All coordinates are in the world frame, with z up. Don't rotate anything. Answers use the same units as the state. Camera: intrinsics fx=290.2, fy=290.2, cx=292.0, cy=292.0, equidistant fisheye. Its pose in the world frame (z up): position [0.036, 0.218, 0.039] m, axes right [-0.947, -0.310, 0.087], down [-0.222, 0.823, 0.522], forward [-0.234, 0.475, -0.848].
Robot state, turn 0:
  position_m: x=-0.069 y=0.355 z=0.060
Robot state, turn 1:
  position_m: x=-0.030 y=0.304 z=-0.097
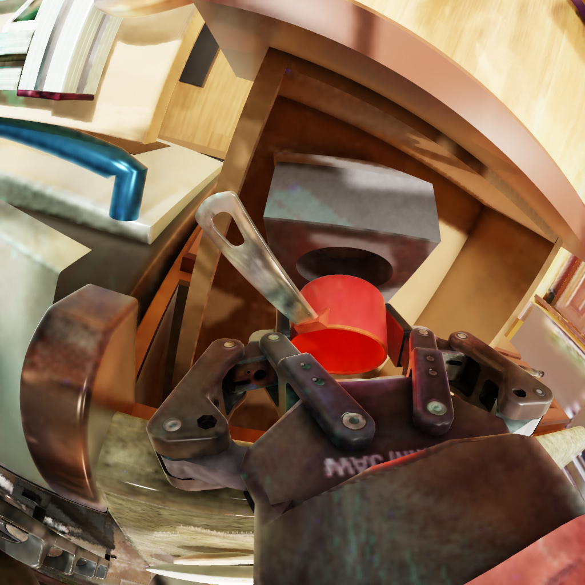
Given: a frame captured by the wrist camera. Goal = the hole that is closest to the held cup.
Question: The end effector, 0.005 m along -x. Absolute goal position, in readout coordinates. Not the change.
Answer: x=-0.035 y=0.304 z=-0.097
